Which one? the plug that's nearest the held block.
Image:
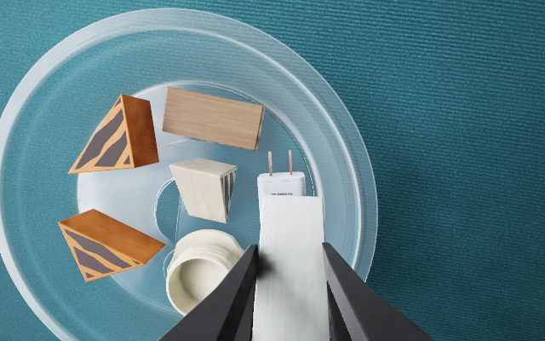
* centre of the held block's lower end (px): (290, 235)
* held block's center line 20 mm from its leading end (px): (292, 259)
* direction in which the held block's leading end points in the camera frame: [0.05, -0.22, 0.97]
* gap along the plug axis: 28.8 mm
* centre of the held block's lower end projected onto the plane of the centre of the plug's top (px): (290, 216)
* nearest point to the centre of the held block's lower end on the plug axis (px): (281, 231)

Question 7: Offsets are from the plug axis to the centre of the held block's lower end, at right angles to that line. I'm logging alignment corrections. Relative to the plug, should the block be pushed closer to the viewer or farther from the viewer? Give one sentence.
It should be pushed closer to the viewer.

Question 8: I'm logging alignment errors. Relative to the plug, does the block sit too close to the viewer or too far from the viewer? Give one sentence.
It sits too far from the viewer.

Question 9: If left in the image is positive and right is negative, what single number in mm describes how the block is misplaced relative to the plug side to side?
-4.6 mm

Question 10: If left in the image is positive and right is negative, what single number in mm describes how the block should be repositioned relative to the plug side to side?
+4.6 mm

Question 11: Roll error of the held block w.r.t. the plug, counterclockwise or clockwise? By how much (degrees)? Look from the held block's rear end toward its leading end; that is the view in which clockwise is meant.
5° clockwise

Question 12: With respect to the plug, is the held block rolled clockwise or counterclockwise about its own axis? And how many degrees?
5° clockwise

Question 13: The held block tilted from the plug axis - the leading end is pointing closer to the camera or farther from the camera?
closer

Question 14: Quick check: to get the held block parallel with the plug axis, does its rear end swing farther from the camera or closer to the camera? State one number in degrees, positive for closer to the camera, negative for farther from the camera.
4

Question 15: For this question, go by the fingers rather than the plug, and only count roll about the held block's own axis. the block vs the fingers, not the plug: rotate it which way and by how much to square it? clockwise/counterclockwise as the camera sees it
counterclockwise, 5°

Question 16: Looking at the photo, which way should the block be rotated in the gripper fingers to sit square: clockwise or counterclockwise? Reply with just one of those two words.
counterclockwise
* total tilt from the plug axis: 4°
